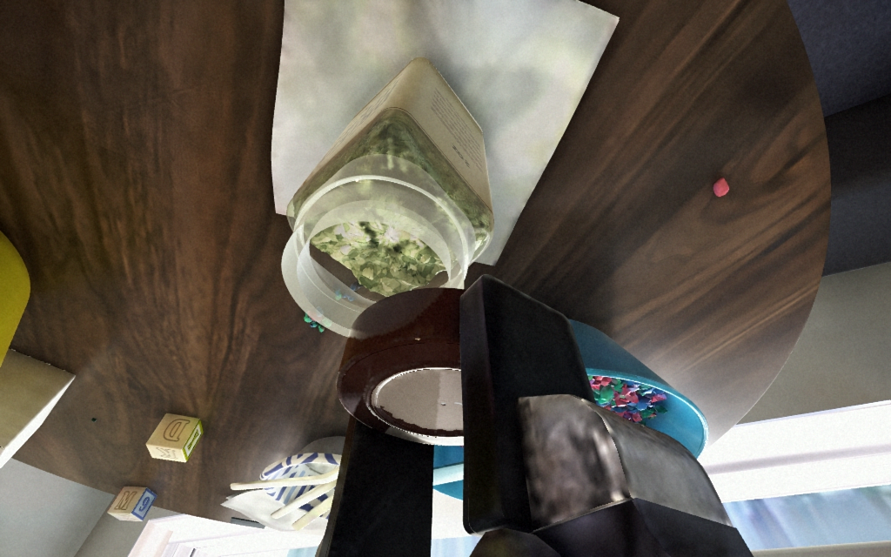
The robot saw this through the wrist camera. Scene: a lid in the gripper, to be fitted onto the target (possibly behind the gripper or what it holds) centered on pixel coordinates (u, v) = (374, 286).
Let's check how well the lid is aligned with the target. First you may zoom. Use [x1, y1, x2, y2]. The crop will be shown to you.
[220, 77, 700, 557]
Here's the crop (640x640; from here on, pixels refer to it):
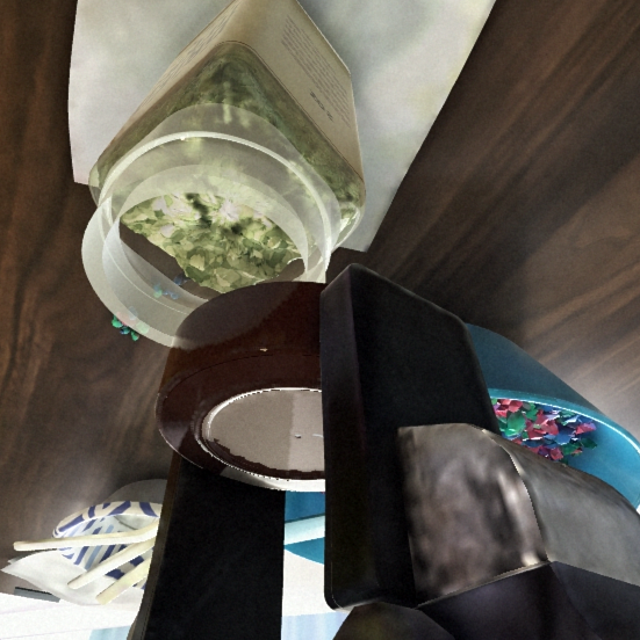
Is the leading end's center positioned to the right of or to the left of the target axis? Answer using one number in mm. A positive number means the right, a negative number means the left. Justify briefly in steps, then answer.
Leading end at [300, 370], target at [205, 279]
Gap along the axis ≈ 3.5 mm
Pushed straight on, it lands at [301, 354]
Its miss has a component of 105.2 px to the right
Scale that way ≈ 5.94 px/mm
Offset = 105.2 / 5.94 = 17.7 mm
Answer: 17.7
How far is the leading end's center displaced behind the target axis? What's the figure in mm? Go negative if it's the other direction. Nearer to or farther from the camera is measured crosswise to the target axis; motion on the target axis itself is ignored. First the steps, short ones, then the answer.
Leading end at [300, 370], target at [205, 279]
Gap along the axis ≈ 3.5 mm
Pushed straight on, it lands at [301, 354]
Its miss has a component of 60.7 px away from the viewer
Scale that way ≈ 4.09 px/mm
Offset = 60.7 / 4.09 = 14.8 mm
Answer: 14.8
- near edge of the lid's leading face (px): [325, 280]
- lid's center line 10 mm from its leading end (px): [298, 422]
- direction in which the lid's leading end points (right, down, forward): [0.04, -0.69, 0.73]
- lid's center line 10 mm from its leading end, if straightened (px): [298, 420]
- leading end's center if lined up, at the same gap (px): [201, 294]
